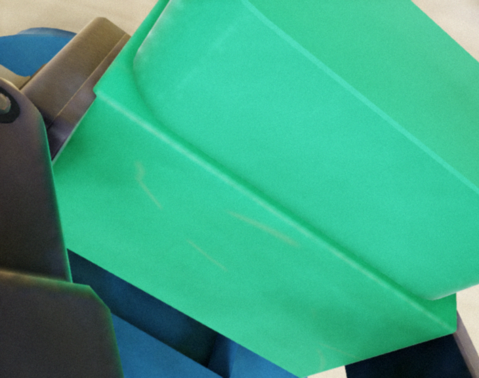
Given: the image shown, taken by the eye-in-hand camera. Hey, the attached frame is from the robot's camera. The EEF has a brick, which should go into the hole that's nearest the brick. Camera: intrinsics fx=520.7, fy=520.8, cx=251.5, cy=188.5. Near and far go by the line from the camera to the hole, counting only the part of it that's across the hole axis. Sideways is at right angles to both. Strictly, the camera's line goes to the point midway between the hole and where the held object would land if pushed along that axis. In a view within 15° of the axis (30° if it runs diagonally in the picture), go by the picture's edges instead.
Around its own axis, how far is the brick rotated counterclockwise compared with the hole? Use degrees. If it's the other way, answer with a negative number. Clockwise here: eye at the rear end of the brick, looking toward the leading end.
-0.2
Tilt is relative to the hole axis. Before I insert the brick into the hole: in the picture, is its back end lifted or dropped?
Lifted
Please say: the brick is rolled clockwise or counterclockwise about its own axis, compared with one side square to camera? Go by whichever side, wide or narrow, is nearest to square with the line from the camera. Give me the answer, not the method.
counterclockwise
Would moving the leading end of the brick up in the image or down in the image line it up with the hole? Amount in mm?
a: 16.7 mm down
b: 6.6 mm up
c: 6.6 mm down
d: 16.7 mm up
b
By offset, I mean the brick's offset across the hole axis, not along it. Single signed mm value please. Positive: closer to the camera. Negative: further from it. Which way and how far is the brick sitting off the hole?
-0.6
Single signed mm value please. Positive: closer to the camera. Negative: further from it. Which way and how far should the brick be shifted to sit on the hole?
0.6
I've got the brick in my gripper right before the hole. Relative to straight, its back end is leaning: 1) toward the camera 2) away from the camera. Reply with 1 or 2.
1
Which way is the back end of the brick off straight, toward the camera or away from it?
Toward the camera, by 3.9°.
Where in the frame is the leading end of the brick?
(198, 241)
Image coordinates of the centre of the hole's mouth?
(137, 244)
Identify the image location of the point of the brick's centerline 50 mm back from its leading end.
(377, 105)
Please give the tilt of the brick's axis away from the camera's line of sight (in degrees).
37.3°
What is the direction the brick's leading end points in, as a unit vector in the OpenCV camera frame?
[-0.56, 0.44, 0.70]
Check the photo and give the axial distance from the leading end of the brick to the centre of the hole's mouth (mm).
17.3 mm
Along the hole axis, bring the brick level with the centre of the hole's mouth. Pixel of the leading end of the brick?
(155, 267)
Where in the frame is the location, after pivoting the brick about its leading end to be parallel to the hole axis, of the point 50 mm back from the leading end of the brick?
(399, 117)
